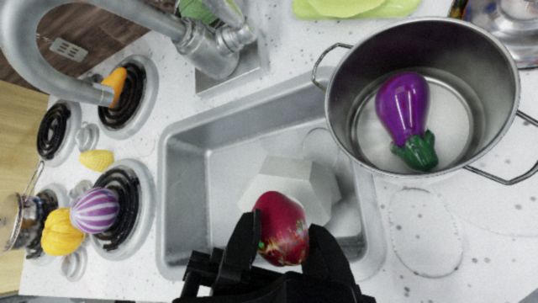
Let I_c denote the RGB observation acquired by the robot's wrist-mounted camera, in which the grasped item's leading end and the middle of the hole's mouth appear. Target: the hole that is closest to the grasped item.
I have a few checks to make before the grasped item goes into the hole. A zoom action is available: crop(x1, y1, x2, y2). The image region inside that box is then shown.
crop(190, 103, 390, 303)
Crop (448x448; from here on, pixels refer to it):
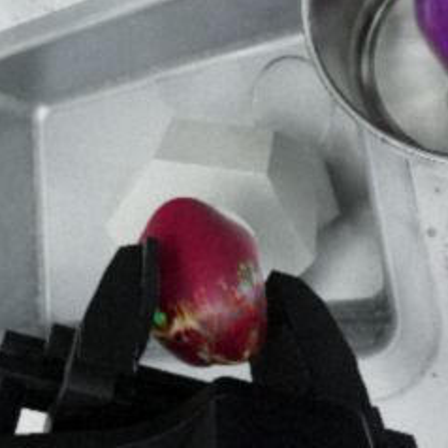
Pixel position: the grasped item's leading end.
(195, 256)
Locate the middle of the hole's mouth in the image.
(205, 244)
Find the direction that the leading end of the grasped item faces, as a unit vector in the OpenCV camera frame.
[-0.04, -0.31, 0.95]
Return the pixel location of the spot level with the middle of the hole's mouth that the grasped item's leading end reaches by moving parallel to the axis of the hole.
(214, 192)
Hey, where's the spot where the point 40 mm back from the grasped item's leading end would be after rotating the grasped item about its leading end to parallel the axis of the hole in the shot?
(164, 360)
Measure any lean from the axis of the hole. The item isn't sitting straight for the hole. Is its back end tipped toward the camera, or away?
Toward
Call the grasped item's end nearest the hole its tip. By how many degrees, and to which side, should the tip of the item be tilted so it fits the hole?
13° to the right
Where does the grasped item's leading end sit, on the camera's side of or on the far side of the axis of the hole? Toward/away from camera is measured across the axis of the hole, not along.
camera's side
